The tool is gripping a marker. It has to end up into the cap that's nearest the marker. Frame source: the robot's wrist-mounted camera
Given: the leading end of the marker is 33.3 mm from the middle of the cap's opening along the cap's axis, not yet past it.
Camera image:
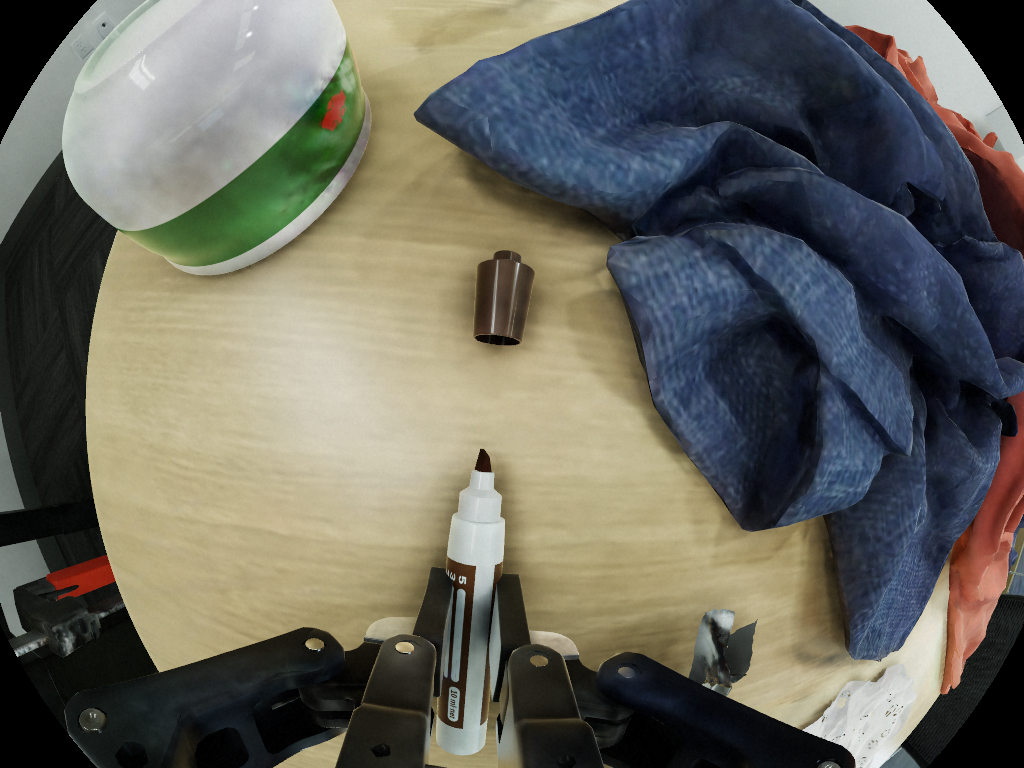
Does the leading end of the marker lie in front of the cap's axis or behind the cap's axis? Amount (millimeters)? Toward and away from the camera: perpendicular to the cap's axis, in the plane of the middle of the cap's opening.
In front, 2.0 mm
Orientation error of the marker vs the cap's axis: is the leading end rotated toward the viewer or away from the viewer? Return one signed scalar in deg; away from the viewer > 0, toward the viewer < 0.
+1
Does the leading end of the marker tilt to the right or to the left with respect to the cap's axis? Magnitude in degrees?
0 degrees
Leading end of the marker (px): (484, 449)
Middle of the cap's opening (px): (497, 340)
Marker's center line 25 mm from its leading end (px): (476, 530)
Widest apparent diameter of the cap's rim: 45 px
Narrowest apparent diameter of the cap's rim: 10 px
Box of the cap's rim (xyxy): [475, 334, 519, 345]
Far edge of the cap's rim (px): (496, 344)
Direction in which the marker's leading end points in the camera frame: [0.10, -0.99, 0.12]
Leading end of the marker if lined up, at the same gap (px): (485, 448)
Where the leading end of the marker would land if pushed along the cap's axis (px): (497, 338)
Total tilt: 1 degree
